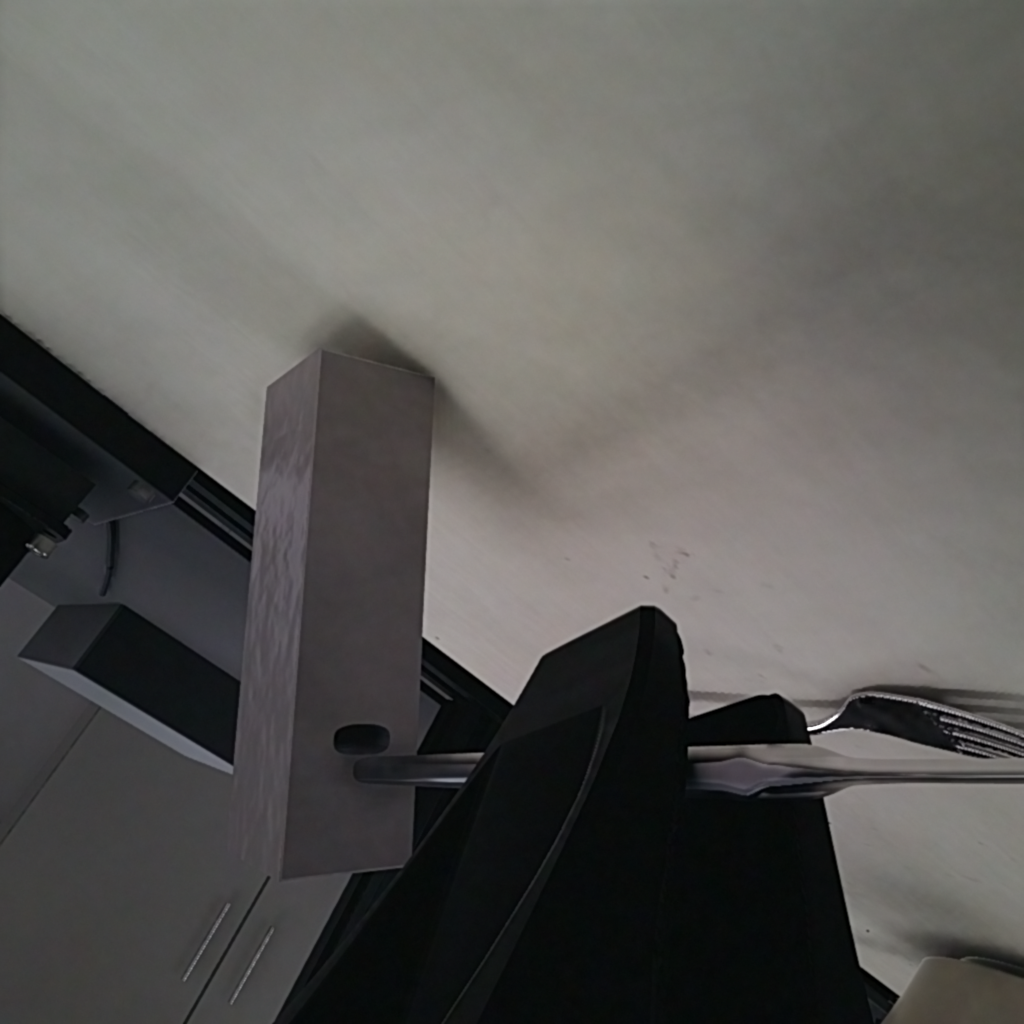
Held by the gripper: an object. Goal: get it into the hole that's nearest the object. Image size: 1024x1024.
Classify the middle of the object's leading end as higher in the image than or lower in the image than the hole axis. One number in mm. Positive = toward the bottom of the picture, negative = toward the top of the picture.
5

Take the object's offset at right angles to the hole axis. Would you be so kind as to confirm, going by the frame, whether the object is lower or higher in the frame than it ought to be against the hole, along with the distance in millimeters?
Lower, 5 mm

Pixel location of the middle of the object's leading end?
[373, 769]

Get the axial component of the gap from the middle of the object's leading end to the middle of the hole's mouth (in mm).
4

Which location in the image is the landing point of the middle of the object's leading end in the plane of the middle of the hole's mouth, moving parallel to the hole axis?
[364, 767]

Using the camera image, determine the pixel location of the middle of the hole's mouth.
[362, 739]

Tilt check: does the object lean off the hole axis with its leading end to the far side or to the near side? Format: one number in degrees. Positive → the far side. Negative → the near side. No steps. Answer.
8

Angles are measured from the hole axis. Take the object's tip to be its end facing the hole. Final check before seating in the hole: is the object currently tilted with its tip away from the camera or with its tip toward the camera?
It is tilted with its tip 8° away from the camera.

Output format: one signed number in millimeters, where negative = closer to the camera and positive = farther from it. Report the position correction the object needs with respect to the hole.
-2

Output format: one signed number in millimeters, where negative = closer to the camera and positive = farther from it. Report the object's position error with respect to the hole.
2

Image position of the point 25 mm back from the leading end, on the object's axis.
[421, 769]

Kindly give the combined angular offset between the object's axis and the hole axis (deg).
10
